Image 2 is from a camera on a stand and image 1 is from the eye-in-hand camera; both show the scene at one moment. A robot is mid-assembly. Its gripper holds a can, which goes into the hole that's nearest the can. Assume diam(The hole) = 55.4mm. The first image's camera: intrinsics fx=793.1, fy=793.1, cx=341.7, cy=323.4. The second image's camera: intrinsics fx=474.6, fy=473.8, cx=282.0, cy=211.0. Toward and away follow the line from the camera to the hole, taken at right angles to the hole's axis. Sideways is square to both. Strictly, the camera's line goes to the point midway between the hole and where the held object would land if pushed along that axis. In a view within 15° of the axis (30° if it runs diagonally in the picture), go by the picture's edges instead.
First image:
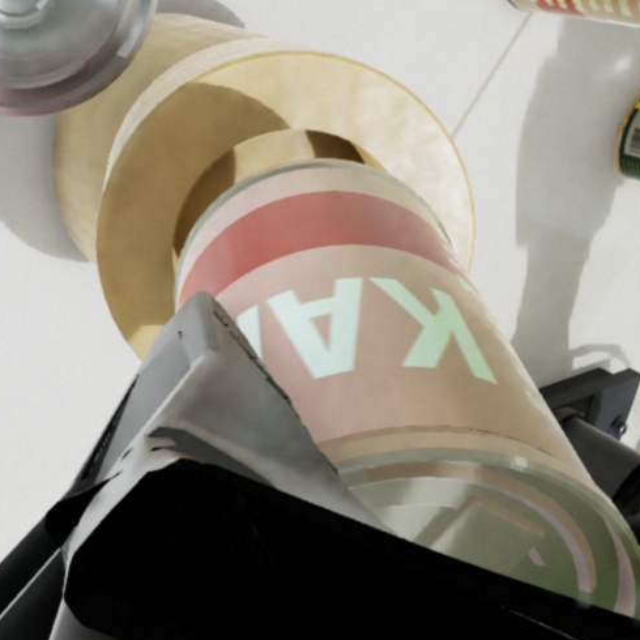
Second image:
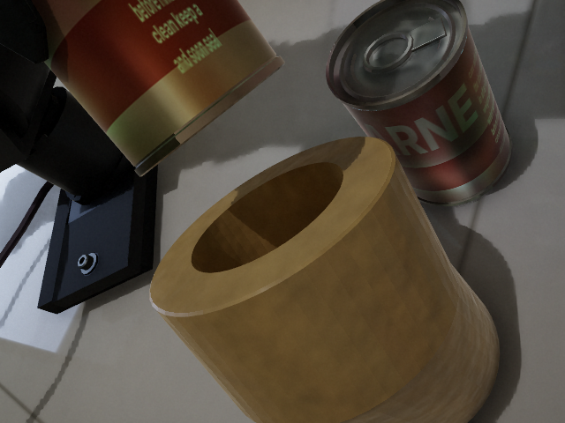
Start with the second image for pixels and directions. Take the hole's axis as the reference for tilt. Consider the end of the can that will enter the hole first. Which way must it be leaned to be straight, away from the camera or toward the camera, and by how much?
Away from the camera, 7°
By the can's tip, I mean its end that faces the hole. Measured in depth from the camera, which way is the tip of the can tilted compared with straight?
Toward the camera
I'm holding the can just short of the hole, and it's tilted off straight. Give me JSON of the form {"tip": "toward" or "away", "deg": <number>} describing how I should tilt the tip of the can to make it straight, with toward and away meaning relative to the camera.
{"tip": "away", "deg": 7}
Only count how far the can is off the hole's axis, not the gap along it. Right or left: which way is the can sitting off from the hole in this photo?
right
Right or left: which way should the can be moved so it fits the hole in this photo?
left
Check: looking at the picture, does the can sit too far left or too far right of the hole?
Too far right
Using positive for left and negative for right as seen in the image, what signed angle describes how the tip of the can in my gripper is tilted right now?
-5°
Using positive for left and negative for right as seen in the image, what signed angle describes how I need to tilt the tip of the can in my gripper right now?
5°
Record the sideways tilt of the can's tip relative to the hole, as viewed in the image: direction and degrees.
Right, 5°
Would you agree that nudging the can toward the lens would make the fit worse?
No
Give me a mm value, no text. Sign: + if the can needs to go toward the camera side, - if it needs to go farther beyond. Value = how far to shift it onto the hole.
1.0
